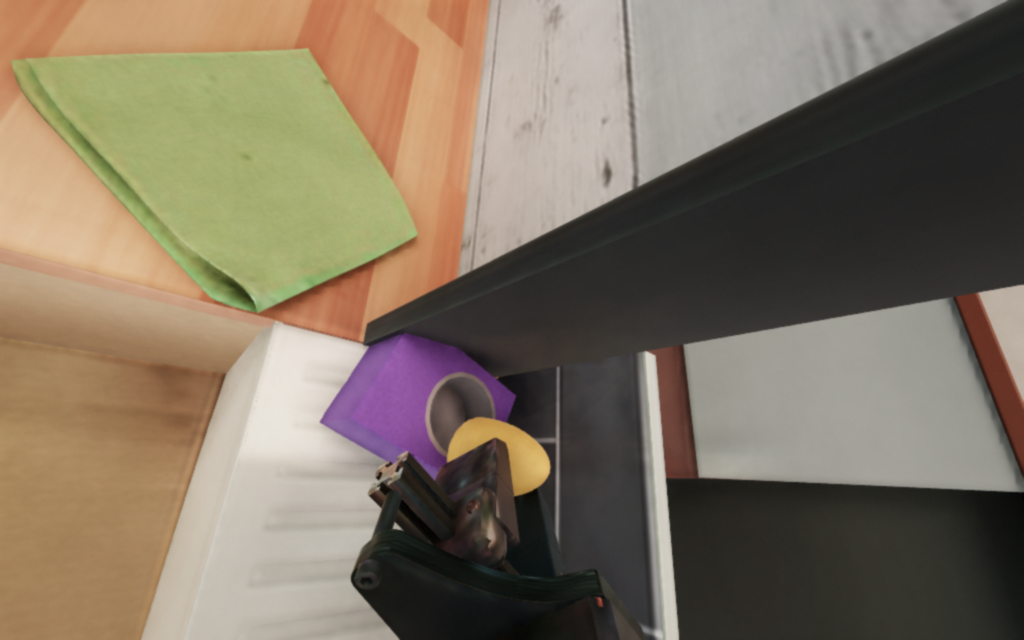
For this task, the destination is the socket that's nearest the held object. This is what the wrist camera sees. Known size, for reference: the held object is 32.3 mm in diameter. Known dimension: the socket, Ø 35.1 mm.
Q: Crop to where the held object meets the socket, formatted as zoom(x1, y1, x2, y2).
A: zoom(380, 280, 670, 570)
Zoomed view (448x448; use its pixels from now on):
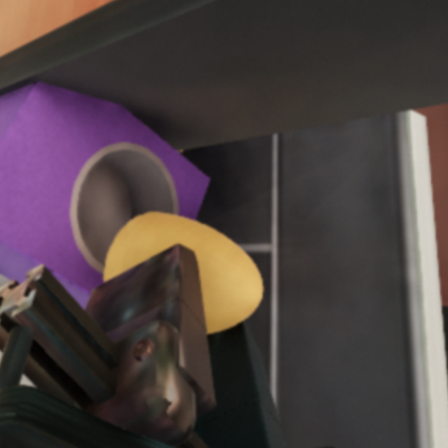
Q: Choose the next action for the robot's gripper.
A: Tilt the held object's rear end 6 degrees toward the top of the picture and 2 degrees away from the viewer, pivoting on its leading end. Shift the held object 17.1 mm toward the top of the picture and 5.6 mm toward the viewer. Then guide it straight in.
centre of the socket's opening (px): [128, 209]
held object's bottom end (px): [150, 269]
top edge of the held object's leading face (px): [153, 211]
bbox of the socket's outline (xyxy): [77, 150, 173, 272]
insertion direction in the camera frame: [-0.69, 0.22, 0.69]
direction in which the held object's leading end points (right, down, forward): [-0.66, 0.13, 0.74]
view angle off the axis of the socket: 37 degrees
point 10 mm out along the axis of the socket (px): [149, 207]
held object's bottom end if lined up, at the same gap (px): [135, 208]
